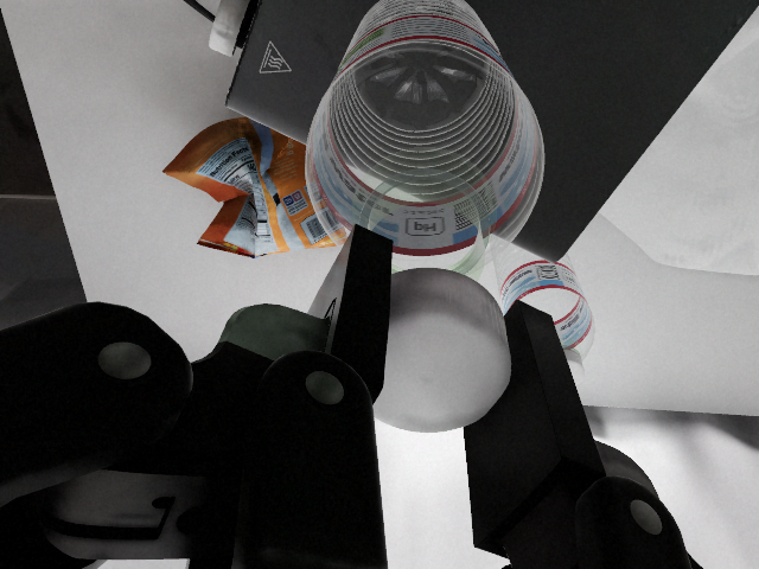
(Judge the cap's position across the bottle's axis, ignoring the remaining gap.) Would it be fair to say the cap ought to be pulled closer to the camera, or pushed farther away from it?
pulled
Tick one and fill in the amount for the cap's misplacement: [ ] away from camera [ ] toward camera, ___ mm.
Away from camera, 4.2 mm
